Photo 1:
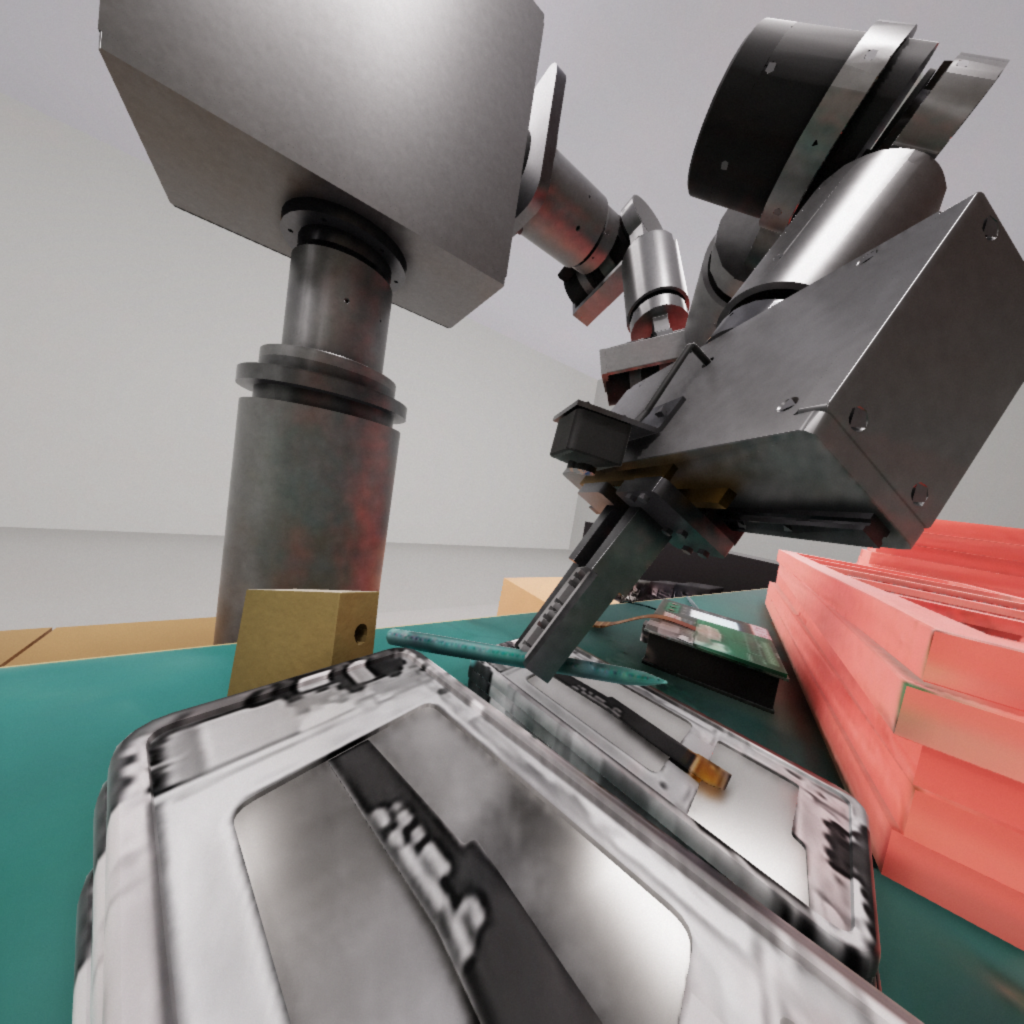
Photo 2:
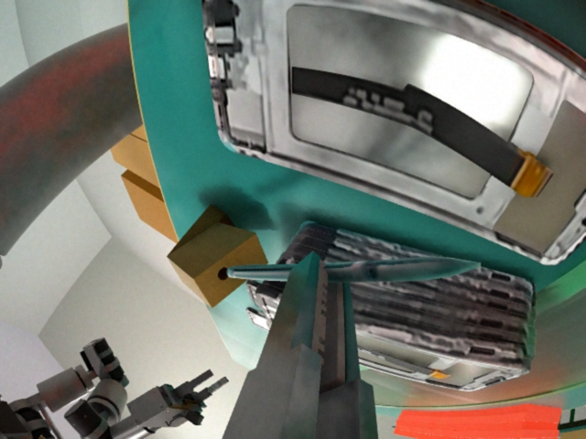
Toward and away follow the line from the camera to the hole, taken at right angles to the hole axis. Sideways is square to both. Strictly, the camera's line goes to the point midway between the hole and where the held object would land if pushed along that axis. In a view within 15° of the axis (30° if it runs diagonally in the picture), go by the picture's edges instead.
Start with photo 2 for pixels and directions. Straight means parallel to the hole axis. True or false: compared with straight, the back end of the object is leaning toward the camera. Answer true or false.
true
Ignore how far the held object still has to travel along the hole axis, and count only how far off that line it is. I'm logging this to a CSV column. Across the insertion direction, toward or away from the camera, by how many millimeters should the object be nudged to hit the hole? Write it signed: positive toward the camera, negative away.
-3.8
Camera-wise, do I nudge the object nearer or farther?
farther
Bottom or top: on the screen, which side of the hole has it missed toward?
top
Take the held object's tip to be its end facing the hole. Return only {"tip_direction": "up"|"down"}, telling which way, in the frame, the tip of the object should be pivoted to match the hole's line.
{"tip_direction": "up"}
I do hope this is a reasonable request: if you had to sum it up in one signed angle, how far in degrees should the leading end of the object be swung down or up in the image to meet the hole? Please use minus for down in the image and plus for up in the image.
+12.8°
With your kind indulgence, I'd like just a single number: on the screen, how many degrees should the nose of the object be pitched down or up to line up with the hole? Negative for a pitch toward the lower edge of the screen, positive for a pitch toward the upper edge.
+12.8°
